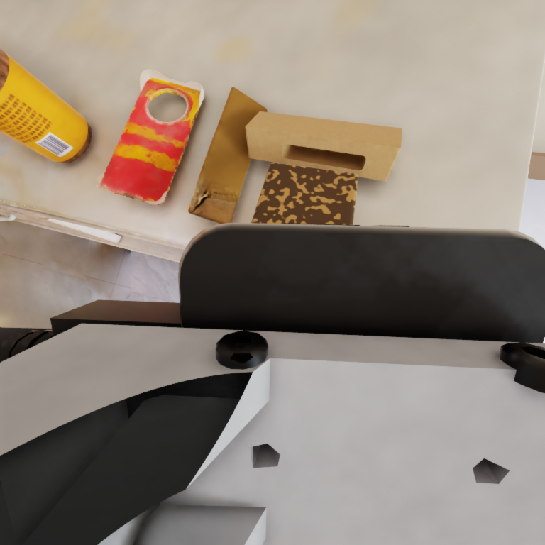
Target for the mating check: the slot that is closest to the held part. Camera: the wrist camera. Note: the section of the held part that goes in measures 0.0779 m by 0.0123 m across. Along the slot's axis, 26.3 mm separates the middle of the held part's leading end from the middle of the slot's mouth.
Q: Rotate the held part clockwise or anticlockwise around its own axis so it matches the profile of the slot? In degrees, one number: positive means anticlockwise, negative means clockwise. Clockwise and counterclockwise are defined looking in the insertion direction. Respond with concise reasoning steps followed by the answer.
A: Across its leading end, its midline runs from (271, 165) to (356, 177)
Matched to the slot, that would run from (271, 167) to (357, 176)
So it's rolled about 3° clockwise
Answer: 3
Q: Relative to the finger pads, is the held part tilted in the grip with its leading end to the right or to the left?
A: right
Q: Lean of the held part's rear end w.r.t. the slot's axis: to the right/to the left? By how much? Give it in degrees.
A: 9° right
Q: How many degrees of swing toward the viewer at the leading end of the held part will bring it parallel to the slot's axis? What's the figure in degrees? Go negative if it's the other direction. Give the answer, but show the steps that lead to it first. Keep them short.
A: If it were straight, the held part would be seen about 32° from end-on
It's seen about 43° from end-on
Its rear end leans 43 - 32 = 11° away from the viewer, so its leading end points toward the viewer
Answer: -11
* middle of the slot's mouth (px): (321, 157)
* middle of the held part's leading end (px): (313, 171)
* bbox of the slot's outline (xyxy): [281, 143, 367, 171]
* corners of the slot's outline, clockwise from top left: (282, 143), (367, 156), (362, 171), (281, 157)
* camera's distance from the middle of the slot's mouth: 24.1 cm
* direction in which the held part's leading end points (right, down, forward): [0.23, -0.91, 0.36]
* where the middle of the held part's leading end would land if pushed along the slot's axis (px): (319, 156)
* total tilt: 14°
